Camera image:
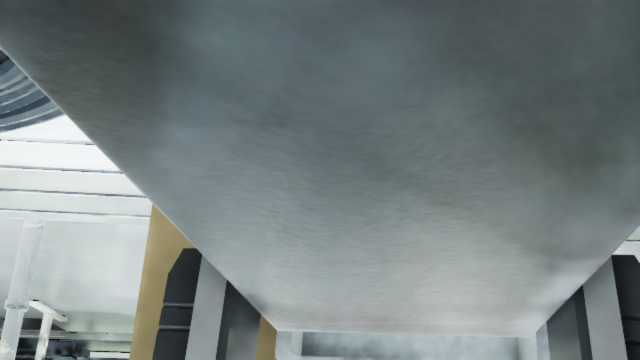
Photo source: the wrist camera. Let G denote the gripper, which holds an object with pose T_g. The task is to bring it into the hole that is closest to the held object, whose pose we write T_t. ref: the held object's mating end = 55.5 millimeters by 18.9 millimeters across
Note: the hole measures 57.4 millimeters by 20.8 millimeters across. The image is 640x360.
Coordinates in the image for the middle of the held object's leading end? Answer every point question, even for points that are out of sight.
[401, 291]

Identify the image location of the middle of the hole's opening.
[412, 315]

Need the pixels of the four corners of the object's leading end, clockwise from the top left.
[282, 249], [527, 250], [533, 338], [275, 331]

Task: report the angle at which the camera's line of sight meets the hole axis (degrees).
12°

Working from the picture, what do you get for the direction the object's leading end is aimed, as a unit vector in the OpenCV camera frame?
[0.15, 0.39, 0.91]

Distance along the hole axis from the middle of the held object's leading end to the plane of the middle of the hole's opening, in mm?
Unclear from nearly end-on: probably 4 to 22 mm. A side view would settle it.

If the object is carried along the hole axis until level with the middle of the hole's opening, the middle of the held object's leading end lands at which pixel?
[399, 306]

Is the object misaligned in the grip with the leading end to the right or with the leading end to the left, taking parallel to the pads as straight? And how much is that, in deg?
Right, 2°

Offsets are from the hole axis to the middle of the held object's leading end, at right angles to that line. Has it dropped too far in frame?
No

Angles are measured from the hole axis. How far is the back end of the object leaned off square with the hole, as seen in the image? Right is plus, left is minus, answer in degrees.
-4°

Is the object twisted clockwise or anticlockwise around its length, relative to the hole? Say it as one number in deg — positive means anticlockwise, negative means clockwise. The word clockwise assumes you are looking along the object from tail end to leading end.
-1

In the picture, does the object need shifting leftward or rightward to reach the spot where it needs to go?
It needs shifting rightward.

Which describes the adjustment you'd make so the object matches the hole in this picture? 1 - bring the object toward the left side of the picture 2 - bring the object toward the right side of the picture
2
